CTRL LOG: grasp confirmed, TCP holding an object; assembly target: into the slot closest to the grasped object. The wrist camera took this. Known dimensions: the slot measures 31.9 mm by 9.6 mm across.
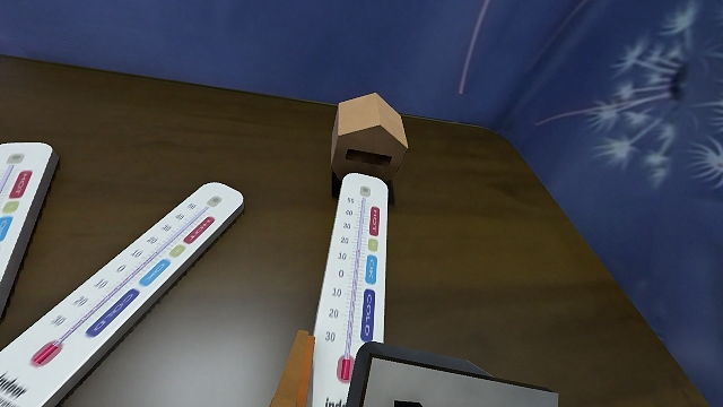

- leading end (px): (365, 179)
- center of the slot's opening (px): (368, 157)
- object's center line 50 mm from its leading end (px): (358, 238)
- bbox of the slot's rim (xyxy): [344, 148, 392, 166]
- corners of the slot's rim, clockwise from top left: (347, 148), (392, 156), (388, 166), (344, 159)
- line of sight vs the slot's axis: 40°
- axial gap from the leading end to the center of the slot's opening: 13.1 mm
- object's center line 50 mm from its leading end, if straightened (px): (369, 239)
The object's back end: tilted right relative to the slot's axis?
no
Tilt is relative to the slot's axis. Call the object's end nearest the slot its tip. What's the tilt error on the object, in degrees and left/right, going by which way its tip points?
7° right
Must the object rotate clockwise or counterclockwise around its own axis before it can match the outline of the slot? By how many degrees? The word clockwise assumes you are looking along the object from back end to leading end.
clockwise, 1°
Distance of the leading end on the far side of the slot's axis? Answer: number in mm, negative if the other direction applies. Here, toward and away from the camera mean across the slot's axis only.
7.7
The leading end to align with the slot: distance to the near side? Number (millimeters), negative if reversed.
7.7
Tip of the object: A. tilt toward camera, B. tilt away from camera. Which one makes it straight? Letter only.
A
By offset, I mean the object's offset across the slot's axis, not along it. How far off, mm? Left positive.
3.4 mm
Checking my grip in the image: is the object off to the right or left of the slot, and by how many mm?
Left, 3.4 mm
